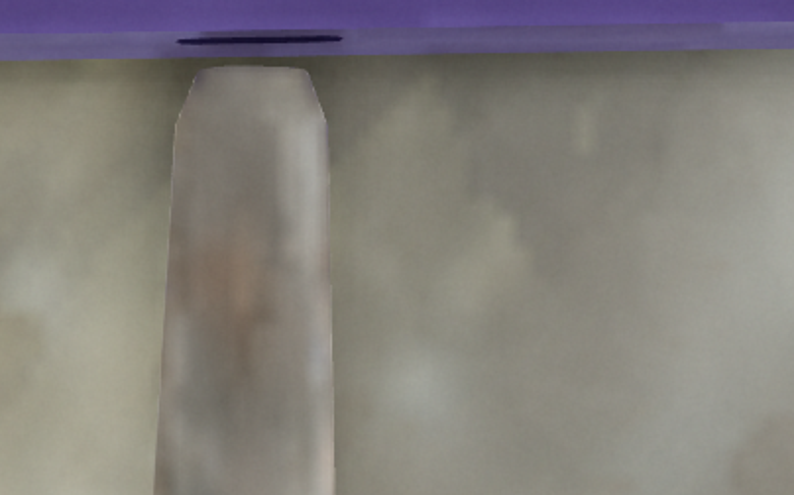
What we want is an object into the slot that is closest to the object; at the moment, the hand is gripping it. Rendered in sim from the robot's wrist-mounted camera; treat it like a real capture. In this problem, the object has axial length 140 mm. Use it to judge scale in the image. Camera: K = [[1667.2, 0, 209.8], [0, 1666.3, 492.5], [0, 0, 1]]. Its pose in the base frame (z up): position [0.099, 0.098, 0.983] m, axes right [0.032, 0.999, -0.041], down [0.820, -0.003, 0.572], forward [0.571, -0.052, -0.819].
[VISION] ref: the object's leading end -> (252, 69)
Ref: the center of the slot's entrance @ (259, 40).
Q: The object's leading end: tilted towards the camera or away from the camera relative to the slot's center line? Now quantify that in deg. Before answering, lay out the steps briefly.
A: If it were straight, the object would be seen about 79° from end-on
It's seen about 69° from end-on
Its back end leans 79 - 69 = 10° towards the camera, so its leading end points away from the camera
So: Away, 10°

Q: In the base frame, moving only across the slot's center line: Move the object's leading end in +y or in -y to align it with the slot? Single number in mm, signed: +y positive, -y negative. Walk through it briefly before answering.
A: Move right ≈ 0.5 mm, along [0.01, 1.00, -0.02]
Move away from the camera ≈ 1.7 mm, along [0.52, -0.02, -0.85]
y: 0.5 × 1.0 + 1.7 × -0.02 = 0.5 mm
So: 0.5

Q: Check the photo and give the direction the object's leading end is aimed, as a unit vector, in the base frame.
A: [-0.74, 0.02, -0.67]

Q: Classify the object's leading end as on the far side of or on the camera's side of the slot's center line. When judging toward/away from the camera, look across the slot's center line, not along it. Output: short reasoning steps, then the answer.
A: Leading end at (252, 69), slot at (259, 40)
Gap along the axis ≈ 2.4 mm
Pushed straight in, it lands at (252, 35)
Its miss has a component of 4.9 px towards the camera
Scale that way ≈ 2.93 px/mm
Offset = 4.9 / 2.93 = 1.7 mm
So: Camera's side

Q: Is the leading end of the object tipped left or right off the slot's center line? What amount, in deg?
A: Right, 1°
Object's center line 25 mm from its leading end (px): (245, 410)
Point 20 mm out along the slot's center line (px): (260, 315)
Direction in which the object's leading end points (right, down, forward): [0.02, -0.99, 0.13]
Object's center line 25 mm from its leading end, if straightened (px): (254, 416)
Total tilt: 11°
